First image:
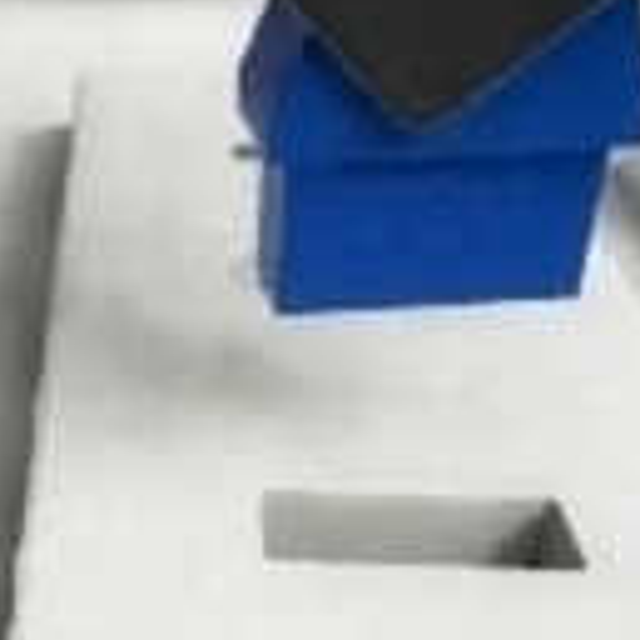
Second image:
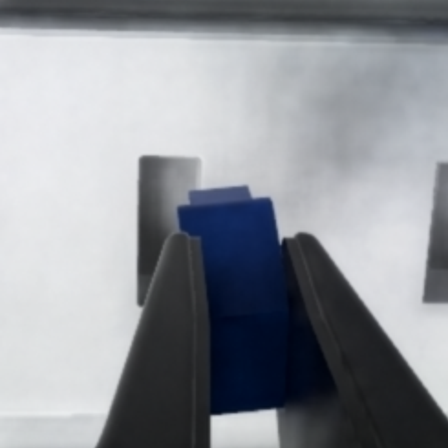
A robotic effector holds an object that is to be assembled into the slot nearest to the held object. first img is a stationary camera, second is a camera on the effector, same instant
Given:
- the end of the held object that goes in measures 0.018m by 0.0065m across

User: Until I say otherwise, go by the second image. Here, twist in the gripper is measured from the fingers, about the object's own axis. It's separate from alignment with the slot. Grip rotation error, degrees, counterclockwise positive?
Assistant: +7°
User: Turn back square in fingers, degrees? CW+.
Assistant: +7°
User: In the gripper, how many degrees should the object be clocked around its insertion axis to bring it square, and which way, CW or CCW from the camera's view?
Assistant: 7° CW
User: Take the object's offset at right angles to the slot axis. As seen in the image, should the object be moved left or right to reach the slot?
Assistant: Left
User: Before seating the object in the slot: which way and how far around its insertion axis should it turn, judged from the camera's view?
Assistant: clockwise 7°
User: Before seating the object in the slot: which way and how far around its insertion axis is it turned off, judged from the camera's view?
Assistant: counterclockwise 7°
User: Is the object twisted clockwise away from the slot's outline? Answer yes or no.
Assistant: No
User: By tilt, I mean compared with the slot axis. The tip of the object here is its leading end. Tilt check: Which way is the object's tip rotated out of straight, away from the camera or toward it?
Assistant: The tip is rotated 2° away from the camera.
